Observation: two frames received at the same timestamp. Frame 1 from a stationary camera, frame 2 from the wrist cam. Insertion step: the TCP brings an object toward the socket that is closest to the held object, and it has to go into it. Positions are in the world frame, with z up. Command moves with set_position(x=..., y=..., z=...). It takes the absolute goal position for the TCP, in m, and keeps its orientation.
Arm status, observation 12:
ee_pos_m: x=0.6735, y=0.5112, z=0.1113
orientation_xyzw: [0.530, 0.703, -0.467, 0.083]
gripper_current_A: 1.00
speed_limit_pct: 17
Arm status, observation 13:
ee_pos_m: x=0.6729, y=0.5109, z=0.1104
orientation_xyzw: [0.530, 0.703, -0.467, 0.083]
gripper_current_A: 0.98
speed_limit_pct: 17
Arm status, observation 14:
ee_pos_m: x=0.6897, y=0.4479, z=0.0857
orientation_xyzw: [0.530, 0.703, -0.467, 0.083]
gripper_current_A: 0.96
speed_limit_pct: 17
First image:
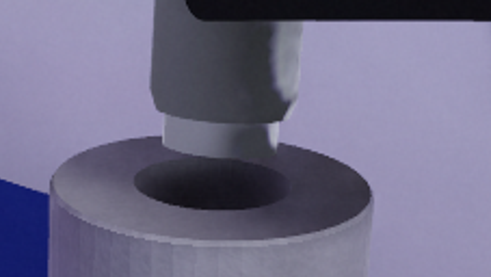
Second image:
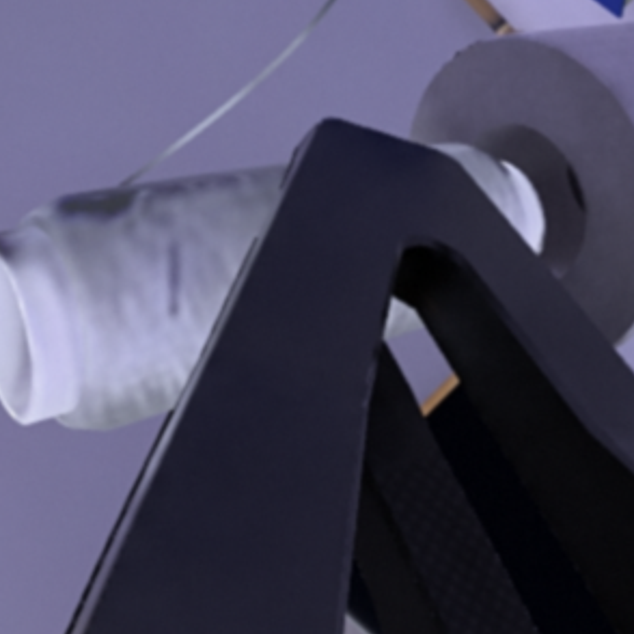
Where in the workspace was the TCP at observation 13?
x=0.6729, y=0.5109, z=0.1104
